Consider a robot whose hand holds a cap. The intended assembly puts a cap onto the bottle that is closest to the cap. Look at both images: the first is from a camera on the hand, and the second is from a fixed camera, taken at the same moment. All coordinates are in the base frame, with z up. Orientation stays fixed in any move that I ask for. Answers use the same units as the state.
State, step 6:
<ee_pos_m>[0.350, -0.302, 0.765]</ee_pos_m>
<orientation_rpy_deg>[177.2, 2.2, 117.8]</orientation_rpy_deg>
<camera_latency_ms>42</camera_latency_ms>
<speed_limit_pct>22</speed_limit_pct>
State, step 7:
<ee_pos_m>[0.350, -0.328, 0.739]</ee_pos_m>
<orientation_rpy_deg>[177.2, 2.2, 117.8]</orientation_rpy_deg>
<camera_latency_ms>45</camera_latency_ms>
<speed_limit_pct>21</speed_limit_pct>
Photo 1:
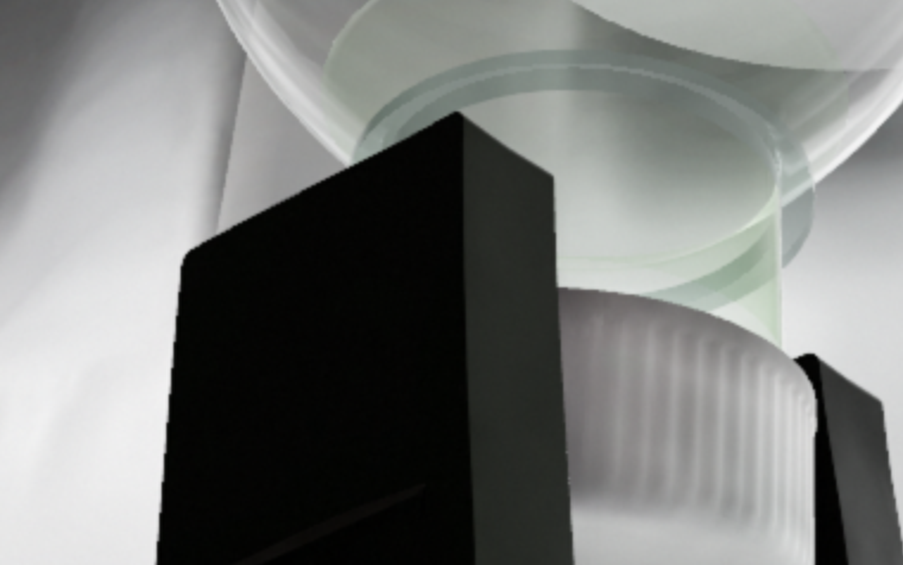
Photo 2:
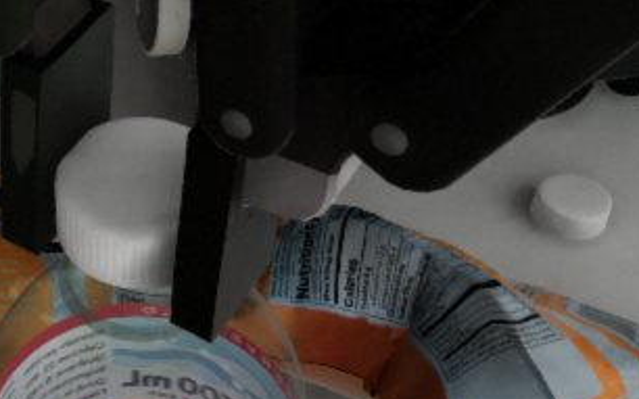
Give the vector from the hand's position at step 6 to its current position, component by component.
[0.000, -0.026, -0.026]

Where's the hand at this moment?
[0.350, -0.328, 0.739]

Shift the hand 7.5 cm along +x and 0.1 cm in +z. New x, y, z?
[0.425, -0.328, 0.740]
